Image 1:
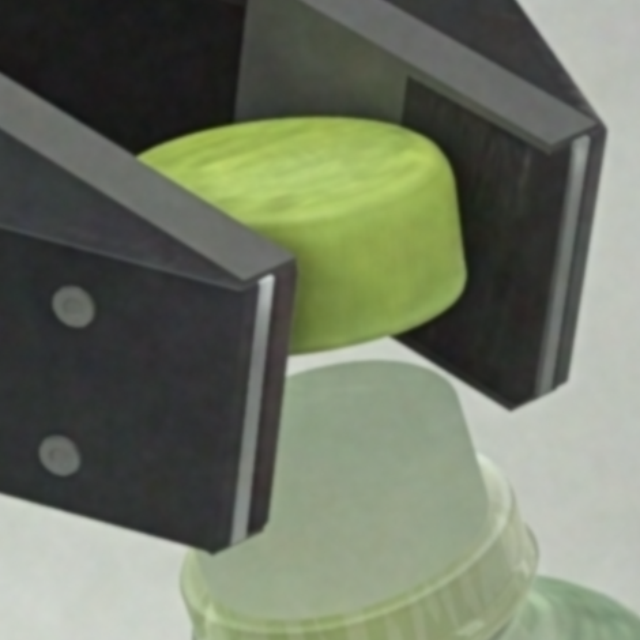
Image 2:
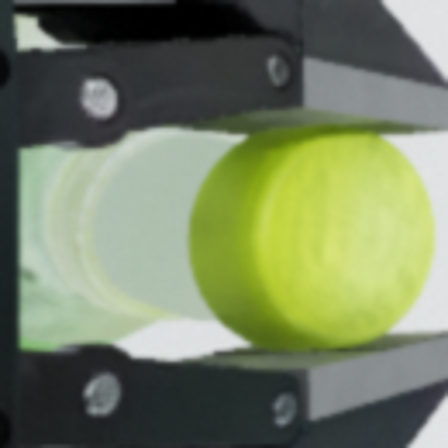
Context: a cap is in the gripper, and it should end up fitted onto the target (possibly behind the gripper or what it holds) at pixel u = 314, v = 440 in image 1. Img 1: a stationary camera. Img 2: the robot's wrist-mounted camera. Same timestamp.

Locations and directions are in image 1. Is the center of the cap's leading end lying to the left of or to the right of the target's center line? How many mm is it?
right, 1 mm

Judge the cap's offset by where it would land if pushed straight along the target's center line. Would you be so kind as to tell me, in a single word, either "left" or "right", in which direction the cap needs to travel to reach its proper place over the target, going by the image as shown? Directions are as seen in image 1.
left

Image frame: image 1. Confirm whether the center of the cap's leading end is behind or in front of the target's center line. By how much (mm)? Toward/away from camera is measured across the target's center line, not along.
behind, 1 mm

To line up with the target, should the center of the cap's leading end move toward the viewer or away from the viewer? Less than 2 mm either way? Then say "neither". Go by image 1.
neither

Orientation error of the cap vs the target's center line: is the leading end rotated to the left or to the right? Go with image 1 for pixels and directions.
left

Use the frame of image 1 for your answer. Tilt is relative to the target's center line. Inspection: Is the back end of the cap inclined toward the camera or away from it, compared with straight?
The back end is inclined 7.7° away from the camera.

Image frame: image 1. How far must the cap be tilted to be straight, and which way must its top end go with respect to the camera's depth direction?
7.7 degrees, top end toward the camera
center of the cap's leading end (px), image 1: (286, 296)
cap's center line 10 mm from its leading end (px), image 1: (274, 185)
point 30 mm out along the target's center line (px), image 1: (218, 140)
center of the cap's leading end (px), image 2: (295, 238)
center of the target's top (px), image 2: (230, 232)
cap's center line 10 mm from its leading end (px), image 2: (346, 234)
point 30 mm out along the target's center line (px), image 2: (375, 273)
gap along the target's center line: 14 mm
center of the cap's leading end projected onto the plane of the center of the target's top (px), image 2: (232, 221)
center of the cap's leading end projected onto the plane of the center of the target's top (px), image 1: (328, 430)
